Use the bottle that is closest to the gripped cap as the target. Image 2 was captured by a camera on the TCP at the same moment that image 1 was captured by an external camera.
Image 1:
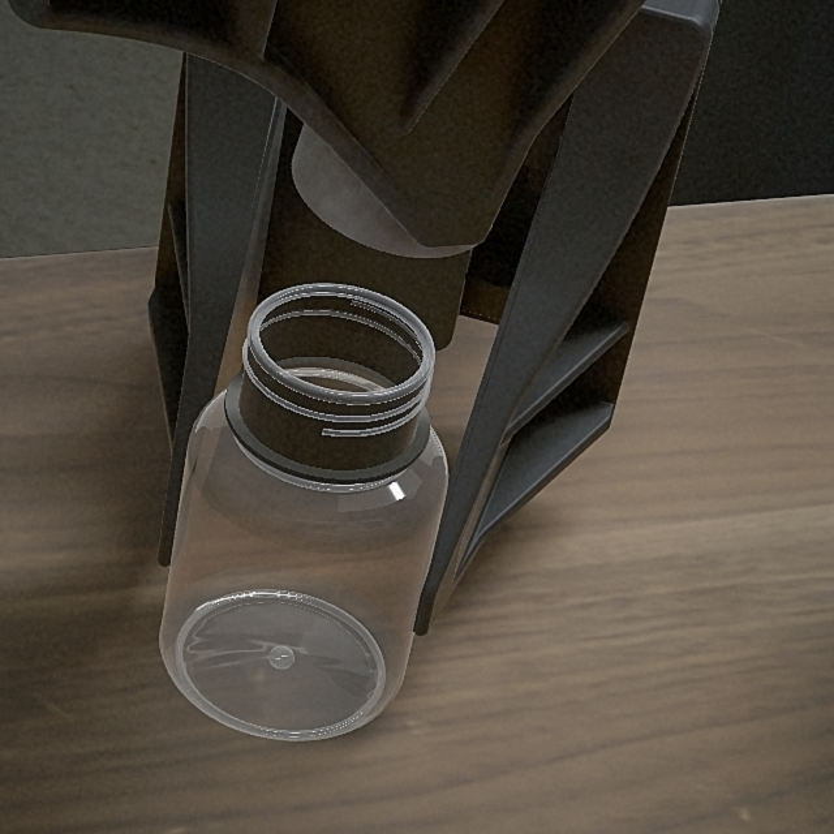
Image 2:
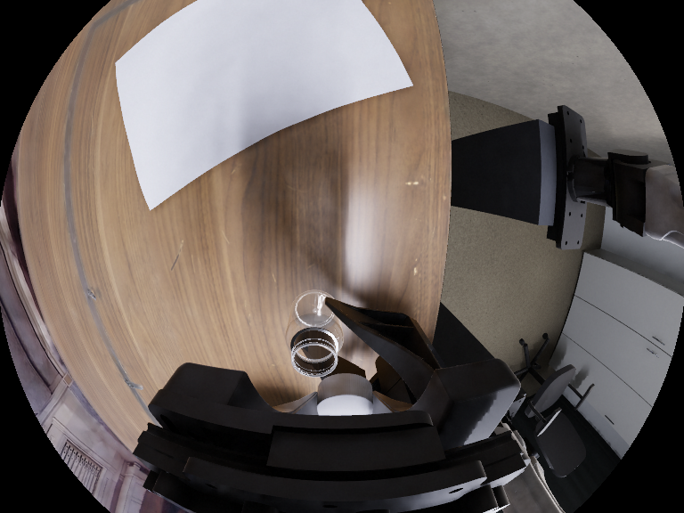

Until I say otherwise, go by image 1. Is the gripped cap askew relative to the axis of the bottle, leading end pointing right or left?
left
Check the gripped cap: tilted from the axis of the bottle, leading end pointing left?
yes
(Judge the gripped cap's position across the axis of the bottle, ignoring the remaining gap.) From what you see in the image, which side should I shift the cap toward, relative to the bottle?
The left
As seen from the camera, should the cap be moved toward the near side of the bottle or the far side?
near
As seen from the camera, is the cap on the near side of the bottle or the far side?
far
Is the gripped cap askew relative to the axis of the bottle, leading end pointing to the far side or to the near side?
far side
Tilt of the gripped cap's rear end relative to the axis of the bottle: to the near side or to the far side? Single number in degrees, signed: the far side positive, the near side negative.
-2.3
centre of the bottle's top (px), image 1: [342, 337]
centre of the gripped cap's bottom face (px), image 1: [393, 189]
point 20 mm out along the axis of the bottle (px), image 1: [361, 243]
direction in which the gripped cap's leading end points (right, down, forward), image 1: [-0.28, 0.73, 0.63]
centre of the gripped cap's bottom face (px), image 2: [346, 389]
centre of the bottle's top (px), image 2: [314, 361]
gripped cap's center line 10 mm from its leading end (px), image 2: [346, 401]
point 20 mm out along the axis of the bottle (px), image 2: [314, 382]
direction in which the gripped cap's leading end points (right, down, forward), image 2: [-0.01, -0.36, 0.93]
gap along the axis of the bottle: 15.8 mm
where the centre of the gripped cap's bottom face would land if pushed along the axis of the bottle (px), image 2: [343, 374]
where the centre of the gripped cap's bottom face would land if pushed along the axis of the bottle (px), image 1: [378, 261]
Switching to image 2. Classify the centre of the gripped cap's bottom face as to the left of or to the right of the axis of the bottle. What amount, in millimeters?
20.2 mm right
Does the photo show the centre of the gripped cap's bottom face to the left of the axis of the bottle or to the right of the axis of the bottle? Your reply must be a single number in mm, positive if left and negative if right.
-20.2
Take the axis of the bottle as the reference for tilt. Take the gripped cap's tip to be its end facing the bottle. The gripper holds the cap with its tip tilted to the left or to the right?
The tip is tilted to the right.
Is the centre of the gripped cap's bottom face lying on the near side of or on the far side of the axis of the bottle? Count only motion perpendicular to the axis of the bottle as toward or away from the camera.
far side
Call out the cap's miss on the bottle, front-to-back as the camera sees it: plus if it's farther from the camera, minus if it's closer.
+14.7 mm
